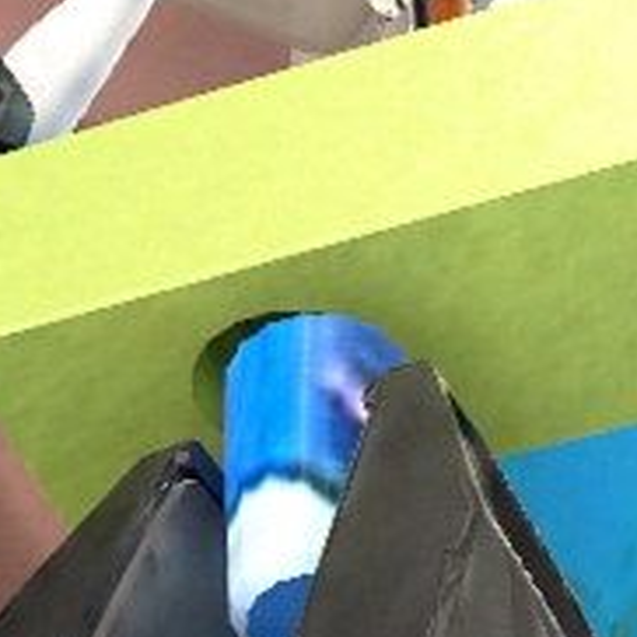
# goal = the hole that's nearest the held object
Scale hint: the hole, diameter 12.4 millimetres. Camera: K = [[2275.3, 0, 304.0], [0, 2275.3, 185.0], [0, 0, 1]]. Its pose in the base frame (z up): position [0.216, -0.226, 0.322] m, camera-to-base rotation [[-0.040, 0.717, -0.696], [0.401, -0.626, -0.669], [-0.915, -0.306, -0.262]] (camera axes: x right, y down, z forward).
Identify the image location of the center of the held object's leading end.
(319, 382)
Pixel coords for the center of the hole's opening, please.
(292, 384)
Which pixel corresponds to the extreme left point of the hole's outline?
(189, 384)
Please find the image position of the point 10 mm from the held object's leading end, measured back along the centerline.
(318, 501)
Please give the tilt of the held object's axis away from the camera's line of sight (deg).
40°
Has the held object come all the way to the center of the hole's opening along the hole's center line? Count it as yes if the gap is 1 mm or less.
no
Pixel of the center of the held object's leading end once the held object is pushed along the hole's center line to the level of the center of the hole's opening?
(319, 316)
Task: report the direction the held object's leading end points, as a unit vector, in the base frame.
[-0.98, -0.18, -0.05]
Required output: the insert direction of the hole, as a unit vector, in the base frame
[-1.00, -0.10, 0.00]
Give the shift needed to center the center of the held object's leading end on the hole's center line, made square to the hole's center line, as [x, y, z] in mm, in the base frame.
[0.6, -5.9, -0.9]
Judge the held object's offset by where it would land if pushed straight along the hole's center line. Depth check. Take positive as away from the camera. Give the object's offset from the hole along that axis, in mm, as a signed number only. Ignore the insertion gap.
-5.8
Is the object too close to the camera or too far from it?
Too close
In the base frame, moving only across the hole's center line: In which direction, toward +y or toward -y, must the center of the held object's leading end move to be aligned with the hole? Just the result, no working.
-y
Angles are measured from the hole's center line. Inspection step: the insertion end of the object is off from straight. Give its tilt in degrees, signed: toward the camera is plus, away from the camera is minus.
-5°
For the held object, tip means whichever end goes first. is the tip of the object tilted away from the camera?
yes
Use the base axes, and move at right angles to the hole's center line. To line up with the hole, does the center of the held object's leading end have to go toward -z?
yes
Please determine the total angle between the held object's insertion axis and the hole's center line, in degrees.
5°
